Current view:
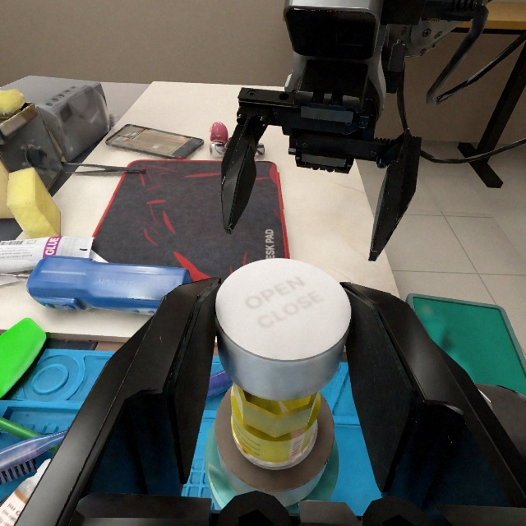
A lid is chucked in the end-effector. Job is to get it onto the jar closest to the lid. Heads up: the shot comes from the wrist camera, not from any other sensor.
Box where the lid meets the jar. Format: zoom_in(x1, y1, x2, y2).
zoom_in(170, 250, 420, 500)
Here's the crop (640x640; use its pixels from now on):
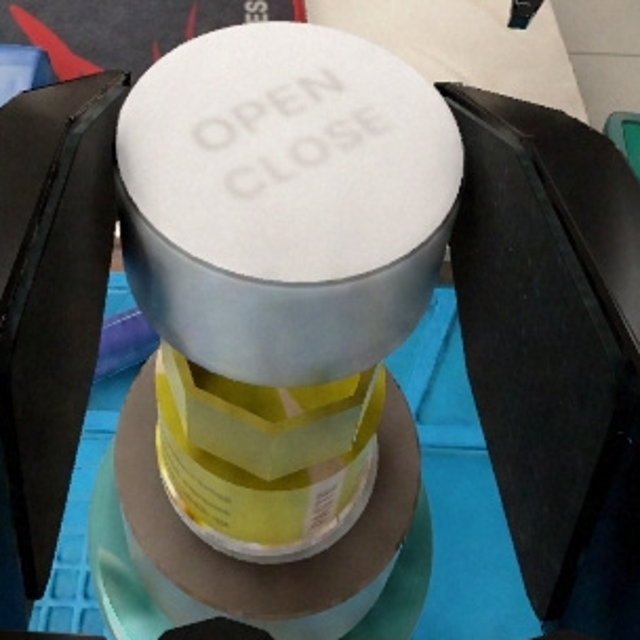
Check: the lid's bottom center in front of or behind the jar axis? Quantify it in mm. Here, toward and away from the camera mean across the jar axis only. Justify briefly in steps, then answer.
Bottom at (279, 238), jar at (275, 318)
Gap along the axis ≈ 23.7 mm
Pushed straight on, it lands at (270, 343)
Its miss has a component of 26.1 px toward the viewer
Scale that way ≈ 7.12 px/mm
Offset = 26.1 / 7.12 = 3.7 mm
=> In front, 3.7 mm
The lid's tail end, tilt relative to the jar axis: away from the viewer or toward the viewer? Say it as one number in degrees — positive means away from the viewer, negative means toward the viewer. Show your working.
If it were straight, the lid would be seen about 34° from end-on
It's seen about 36° from end-on
Its tail end leans 36 - 34 = 2° away from the viewer, so its bottom points toward the viewer
=> +2
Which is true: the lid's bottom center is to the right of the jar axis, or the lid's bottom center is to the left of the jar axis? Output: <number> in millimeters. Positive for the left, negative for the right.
+0.3
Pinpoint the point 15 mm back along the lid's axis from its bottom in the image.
(287, 146)
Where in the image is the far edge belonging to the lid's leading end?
(290, 124)
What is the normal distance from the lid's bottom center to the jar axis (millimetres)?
3.7 mm
